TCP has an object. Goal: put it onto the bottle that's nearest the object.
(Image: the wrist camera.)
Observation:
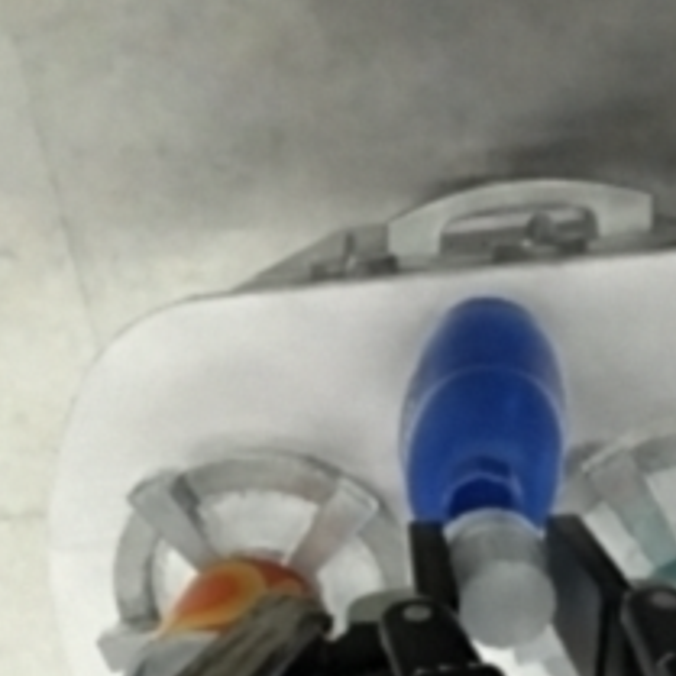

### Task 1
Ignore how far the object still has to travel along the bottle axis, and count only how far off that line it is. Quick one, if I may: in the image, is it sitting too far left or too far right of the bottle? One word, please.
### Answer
right
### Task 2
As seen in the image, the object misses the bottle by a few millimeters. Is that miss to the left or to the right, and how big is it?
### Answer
To the right, 1.2 mm
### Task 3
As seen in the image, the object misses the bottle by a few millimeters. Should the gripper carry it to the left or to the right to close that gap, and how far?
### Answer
To the left, 1.2 mm
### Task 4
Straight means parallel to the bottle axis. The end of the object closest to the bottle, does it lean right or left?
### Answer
It leans left.
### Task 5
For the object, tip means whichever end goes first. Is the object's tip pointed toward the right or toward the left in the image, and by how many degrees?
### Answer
Toward the left, 9°
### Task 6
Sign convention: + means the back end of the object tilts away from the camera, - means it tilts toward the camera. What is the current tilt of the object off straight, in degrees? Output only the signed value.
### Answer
-5
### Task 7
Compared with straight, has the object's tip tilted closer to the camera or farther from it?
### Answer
Farther from the camera.
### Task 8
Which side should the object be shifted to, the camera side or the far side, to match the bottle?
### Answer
The camera side, 1.8 mm.
